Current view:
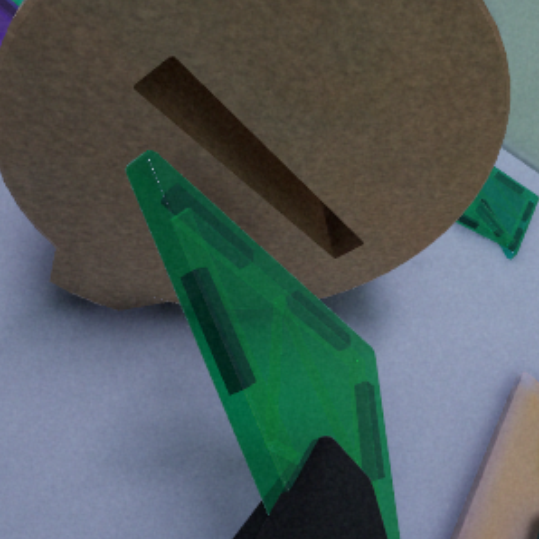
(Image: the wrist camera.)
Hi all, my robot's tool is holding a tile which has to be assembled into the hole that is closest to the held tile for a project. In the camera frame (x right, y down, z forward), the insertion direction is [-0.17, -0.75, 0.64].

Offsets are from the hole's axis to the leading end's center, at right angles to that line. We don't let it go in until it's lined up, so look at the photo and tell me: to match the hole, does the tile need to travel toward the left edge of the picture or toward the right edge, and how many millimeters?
Toward the right edge, 2.6 mm

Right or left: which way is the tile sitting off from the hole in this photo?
left

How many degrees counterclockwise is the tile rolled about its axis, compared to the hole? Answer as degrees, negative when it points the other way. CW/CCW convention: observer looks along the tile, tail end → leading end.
2

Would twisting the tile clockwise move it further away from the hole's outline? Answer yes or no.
No

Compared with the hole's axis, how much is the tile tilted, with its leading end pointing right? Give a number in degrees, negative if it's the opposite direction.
8

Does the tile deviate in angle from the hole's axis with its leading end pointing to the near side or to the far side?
Far side

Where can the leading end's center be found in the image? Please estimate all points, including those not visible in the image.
(275, 273)

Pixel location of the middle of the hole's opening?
(274, 182)

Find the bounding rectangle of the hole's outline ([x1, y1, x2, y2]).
[131, 54, 365, 259]

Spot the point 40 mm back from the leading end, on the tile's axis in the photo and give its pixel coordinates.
(262, 480)

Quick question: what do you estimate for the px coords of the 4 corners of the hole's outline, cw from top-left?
(131, 87), (172, 54), (365, 243), (335, 259)

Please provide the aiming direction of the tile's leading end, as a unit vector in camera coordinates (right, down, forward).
[-0.03, -0.66, 0.75]

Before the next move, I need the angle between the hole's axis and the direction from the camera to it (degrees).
44°

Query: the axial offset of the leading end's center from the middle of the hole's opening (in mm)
27.5 mm

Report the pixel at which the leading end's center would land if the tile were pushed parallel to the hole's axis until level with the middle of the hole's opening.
(263, 182)

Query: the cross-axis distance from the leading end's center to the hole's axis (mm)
2.7 mm
